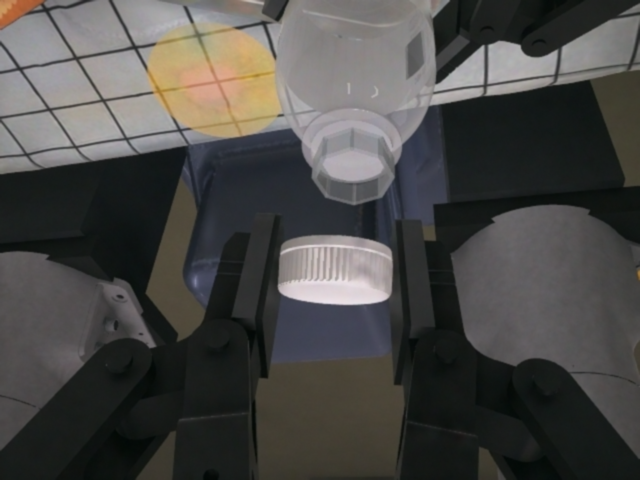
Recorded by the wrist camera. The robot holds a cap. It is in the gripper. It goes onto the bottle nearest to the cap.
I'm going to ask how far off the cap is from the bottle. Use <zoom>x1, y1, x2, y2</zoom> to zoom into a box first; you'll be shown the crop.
<zoom>200, 90, 440, 330</zoom>
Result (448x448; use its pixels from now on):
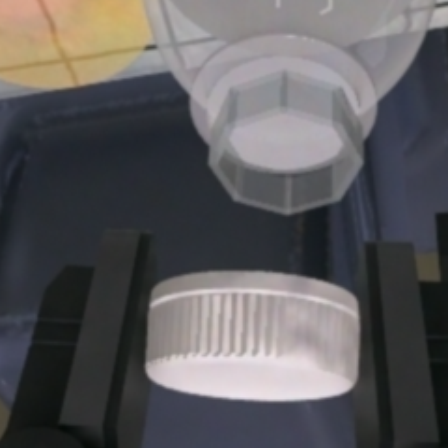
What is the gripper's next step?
Tilt the cap's back end 22° nearer to the camera, pivoting on its leading end. Move the cap 3.7 mm to the right and 1.8 mm further from the camera. Then slide it straight on.
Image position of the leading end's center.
[254, 299]
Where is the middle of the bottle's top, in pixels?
[285, 163]
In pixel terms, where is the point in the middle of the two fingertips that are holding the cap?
[254, 313]
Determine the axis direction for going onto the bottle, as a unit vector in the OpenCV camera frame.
[0.07, -0.79, 0.62]
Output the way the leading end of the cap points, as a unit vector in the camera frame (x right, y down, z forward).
[0.06, -0.96, 0.27]
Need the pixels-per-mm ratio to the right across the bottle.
6.3
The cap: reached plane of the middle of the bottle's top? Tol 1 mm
no
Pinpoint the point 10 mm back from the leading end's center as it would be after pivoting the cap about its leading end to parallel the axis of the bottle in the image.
[250, 358]
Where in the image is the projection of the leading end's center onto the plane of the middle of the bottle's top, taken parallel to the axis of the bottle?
[263, 153]
